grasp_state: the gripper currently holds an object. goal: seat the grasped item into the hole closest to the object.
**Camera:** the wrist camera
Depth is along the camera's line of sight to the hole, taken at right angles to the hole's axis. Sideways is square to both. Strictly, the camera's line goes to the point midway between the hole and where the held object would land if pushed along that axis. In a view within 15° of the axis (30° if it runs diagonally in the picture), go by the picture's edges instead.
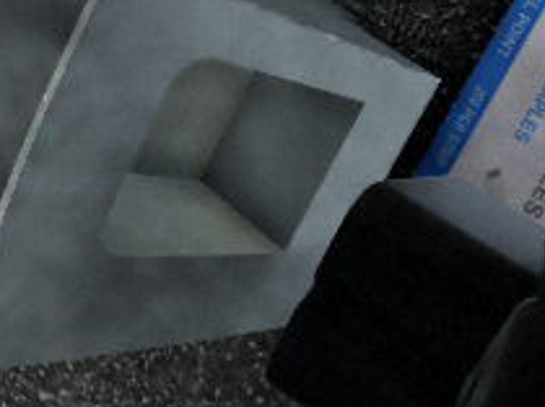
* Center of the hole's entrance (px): [242, 170]
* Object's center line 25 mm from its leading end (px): [480, 338]
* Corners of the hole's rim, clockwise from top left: [186, 49], [366, 102], [284, 253], [88, 257]
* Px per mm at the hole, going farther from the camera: 2.8
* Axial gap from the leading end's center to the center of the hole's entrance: 29.4 mm
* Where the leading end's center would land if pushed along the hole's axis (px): [255, 179]
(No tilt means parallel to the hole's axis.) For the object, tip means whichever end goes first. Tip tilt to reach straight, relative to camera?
9.8° away from the camera.
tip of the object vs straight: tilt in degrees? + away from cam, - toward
-9.8°
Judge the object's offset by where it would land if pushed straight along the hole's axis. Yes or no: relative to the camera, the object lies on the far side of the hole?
Yes
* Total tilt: 10.5°
